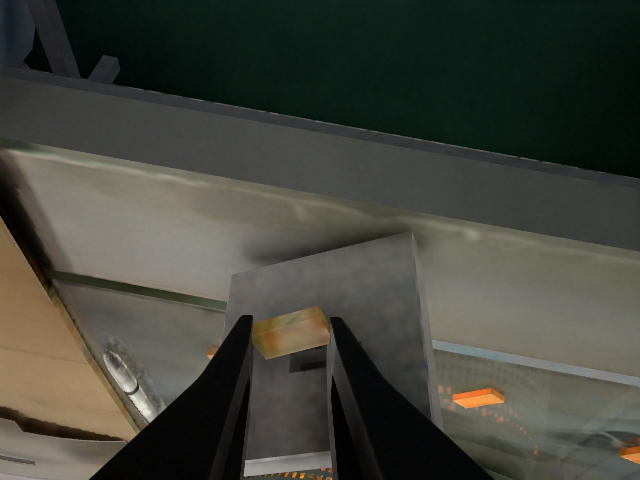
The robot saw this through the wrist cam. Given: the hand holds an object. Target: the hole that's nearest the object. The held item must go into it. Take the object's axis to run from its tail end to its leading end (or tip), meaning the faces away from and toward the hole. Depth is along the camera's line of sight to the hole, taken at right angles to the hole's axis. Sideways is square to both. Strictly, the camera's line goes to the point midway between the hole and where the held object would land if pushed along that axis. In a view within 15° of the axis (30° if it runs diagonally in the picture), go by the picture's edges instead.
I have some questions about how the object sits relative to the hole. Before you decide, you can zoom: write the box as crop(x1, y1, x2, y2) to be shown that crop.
crop(260, 280, 400, 420)
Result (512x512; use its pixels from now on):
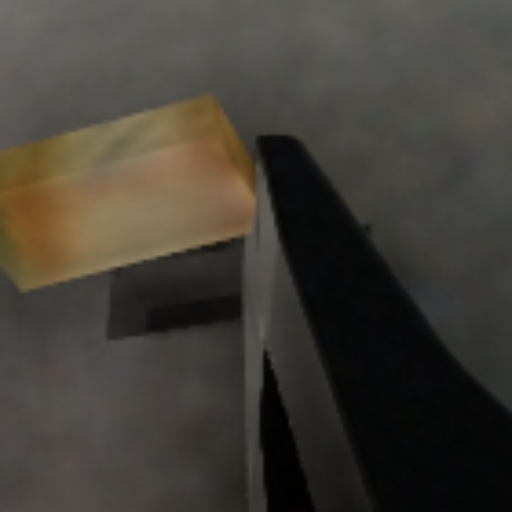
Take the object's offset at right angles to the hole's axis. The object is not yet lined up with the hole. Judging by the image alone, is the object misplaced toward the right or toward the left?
Toward the left
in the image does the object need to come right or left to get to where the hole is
right
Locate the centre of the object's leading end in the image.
(144, 239)
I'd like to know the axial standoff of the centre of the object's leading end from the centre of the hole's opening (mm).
12.0 mm
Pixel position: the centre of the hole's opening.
(237, 283)
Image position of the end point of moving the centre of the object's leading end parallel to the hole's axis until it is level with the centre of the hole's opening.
(209, 310)
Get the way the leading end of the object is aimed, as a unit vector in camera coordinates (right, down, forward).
[0.33, 0.64, 0.69]
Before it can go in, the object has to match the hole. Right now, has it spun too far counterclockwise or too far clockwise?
counterclockwise
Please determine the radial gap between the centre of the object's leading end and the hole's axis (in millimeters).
2.9 mm
